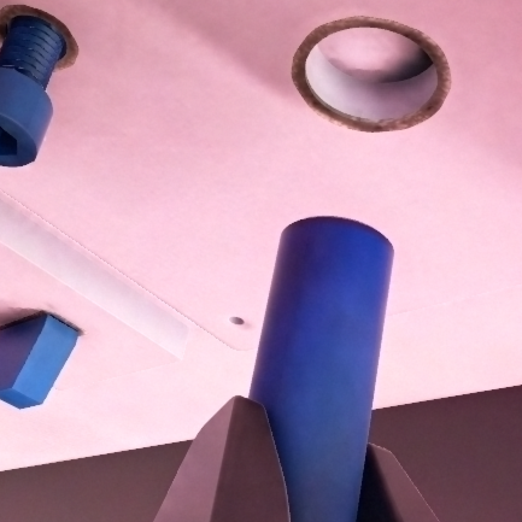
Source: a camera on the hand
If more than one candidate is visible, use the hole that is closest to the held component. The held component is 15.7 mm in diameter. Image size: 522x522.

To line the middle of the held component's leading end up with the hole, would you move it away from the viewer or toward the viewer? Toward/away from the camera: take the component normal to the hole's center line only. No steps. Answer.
Toward
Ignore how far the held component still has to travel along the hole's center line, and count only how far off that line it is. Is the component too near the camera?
No
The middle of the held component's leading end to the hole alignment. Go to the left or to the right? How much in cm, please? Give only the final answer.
Right, 0.01 cm
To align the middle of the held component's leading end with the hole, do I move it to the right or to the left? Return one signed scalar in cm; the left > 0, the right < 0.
-0.01
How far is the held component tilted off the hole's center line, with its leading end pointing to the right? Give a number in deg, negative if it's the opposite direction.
-1
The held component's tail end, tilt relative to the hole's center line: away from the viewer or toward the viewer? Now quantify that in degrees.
Away, 4°
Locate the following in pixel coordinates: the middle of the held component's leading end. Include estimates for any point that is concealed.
[337, 244]
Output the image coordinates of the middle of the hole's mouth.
[370, 77]
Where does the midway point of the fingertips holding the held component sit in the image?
[305, 436]
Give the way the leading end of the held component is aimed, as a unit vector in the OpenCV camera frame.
[0.19, -0.89, 0.40]
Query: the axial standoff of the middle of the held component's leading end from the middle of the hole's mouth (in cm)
2.28 cm
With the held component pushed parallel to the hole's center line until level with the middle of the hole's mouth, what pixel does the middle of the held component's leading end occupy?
[361, 117]
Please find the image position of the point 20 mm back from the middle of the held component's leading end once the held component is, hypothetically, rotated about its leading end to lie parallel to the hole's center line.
[312, 373]
